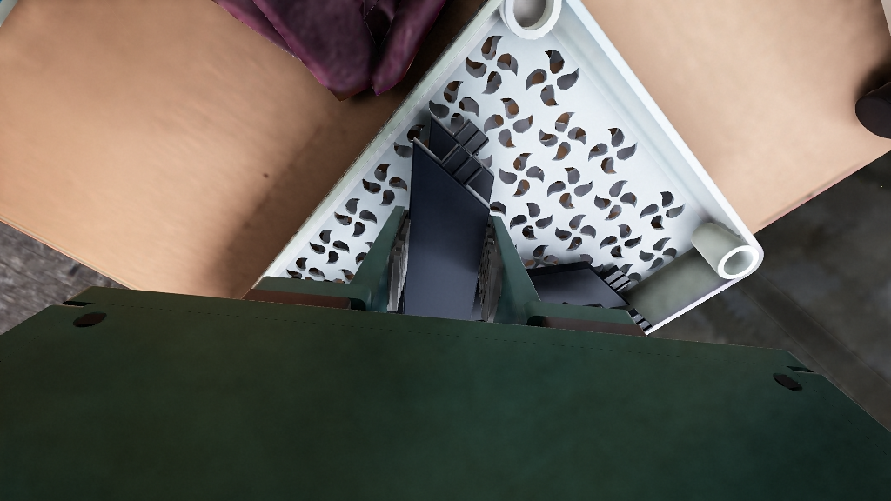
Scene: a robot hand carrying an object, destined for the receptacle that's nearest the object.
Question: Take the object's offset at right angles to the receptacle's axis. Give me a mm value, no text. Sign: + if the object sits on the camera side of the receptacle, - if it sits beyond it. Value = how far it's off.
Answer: -2
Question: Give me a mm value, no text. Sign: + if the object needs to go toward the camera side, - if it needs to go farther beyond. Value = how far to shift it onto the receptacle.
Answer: 2
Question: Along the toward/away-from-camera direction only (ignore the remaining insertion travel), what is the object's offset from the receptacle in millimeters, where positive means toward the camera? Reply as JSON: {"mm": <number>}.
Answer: {"mm": -2}
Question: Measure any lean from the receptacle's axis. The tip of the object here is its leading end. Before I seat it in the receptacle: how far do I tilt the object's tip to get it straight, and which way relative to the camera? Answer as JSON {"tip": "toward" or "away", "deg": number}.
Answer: {"tip": "toward", "deg": 3}
